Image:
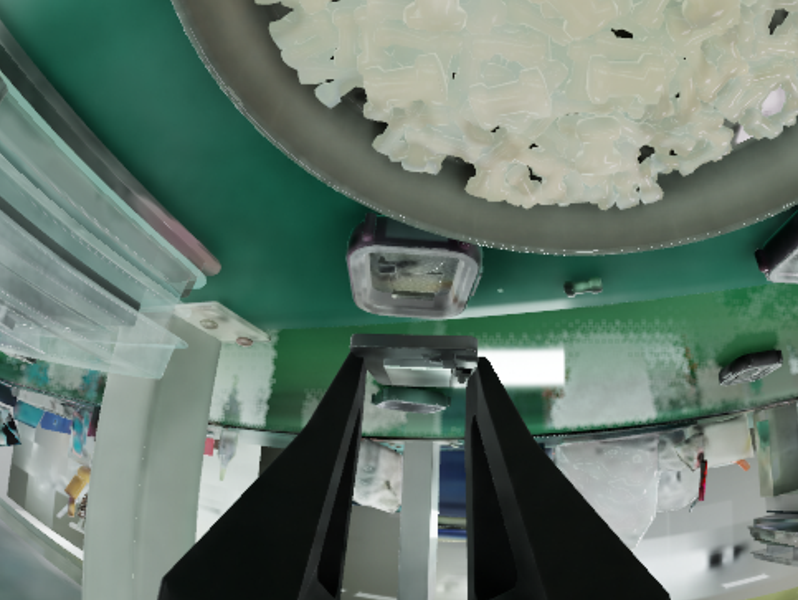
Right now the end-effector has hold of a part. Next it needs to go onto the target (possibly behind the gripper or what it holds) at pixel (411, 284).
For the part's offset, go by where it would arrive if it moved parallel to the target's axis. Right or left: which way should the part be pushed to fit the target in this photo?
It should be pushed to the left.
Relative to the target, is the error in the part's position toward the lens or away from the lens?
Toward the lens
